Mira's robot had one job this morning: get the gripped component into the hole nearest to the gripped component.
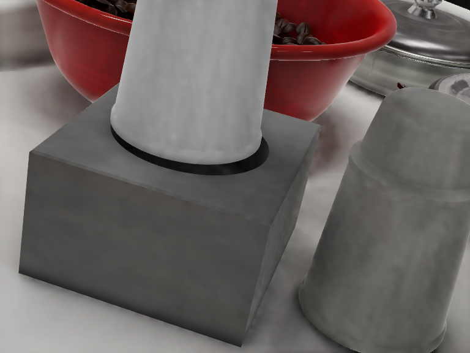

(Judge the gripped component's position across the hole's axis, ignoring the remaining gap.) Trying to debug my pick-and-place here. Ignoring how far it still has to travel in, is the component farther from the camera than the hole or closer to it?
Farther

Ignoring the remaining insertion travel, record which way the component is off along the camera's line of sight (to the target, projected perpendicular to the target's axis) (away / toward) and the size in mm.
Away, 2.3 mm

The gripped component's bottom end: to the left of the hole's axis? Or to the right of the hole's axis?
Left
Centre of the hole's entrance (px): [190, 136]
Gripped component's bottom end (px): [186, 129]
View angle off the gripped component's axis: 66°
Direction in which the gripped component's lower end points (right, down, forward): [-0.18, 0.87, 0.45]
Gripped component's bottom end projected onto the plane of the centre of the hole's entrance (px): [185, 132]
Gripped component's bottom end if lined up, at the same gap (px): [191, 133]
